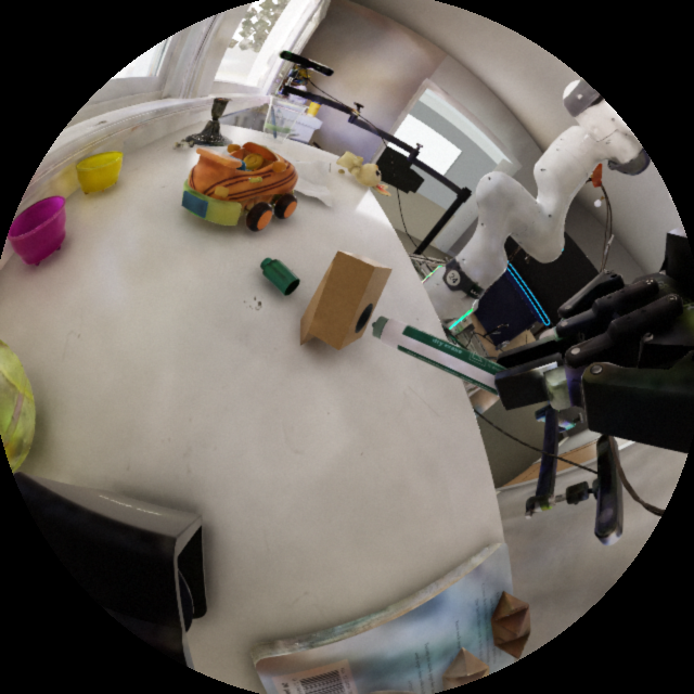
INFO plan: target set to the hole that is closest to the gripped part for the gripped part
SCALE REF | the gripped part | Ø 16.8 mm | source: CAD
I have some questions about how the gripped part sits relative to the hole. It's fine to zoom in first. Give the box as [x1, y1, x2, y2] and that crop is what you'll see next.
[320, 260, 460, 400]
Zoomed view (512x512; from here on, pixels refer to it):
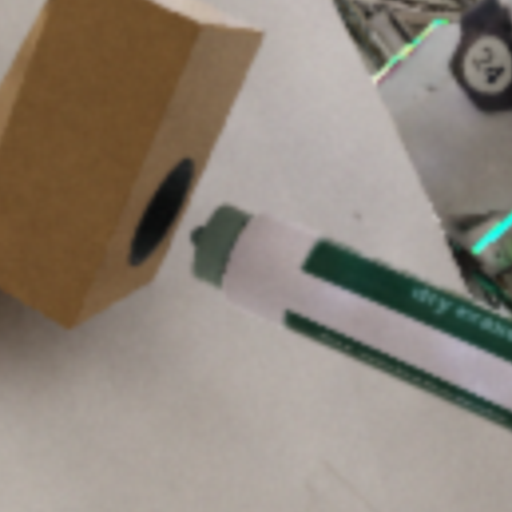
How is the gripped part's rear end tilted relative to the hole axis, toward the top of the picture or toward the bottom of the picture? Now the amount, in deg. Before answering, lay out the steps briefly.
Leading end at [191, 233]
50 mm back along its center line: [471, 354]
If it were straight, that would be at [454, 383]
The difference has a component of 33.0 px toward the top of the picture
At about 6.35 px/mm, that's 33.0 / 6.35 = 5.2 mm
Its rear end leans asin(5.2 / 50) = 6° that way, so its leading end points toward the bottom of the picture
=> Up, 6 degrees
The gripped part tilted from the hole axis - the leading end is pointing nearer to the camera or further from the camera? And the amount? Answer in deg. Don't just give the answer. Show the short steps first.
If it were straight, the gripped part would be seen about 78° from end-on
It's seen about 70° from end-on
Its rear end leans 78 - 70 = 8° nearer to the camera, so its leading end points further from the camera
=> Further, 8 degrees
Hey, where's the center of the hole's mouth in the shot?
[162, 213]
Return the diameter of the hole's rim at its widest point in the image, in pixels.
106 px
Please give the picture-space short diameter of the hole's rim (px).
27 px
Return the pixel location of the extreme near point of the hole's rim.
[149, 206]
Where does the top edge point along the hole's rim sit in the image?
[187, 166]
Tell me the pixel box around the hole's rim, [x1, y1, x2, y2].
[133, 165, 189, 259]
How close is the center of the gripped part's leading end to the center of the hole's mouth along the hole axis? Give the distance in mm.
4.7 mm
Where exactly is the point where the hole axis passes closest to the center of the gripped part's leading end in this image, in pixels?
[187, 226]
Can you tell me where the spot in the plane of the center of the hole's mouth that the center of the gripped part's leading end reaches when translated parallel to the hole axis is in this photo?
[167, 220]
